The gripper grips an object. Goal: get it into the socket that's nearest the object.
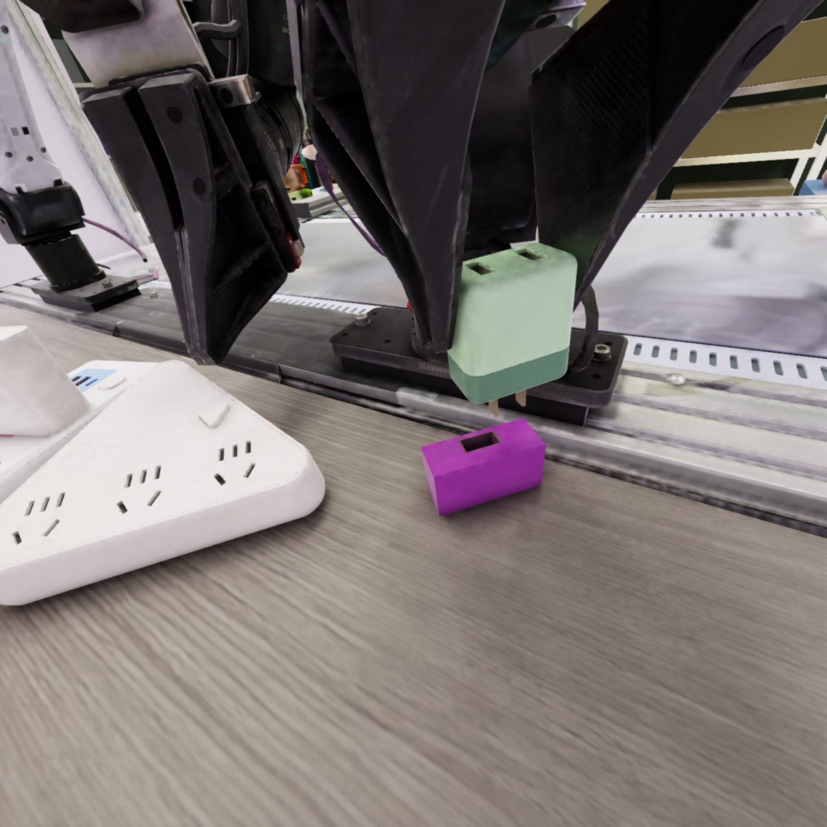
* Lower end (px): (507, 407)
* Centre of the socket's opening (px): (479, 441)
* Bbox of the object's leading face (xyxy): [488, 399, 526, 417]
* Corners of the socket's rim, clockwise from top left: (460, 440), (492, 431), (499, 442), (466, 452)
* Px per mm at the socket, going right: 2.2
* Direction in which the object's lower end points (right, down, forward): [0.16, 0.78, 0.61]
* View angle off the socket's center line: 47°
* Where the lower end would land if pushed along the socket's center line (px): (506, 442)
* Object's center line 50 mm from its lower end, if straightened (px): (510, 293)
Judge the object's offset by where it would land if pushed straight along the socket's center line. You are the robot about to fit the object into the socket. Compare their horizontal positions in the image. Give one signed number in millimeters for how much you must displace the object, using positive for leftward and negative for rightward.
+12 mm
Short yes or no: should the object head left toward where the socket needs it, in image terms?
Yes
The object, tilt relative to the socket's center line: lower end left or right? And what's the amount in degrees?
Right, 2°
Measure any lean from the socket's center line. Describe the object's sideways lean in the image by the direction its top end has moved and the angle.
Left, 2°
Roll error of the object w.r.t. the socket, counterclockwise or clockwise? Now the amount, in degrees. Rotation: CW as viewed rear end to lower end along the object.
Counterclockwise, 2°
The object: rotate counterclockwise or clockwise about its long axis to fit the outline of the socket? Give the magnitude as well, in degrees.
Clockwise, 2°
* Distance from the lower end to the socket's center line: 12 mm
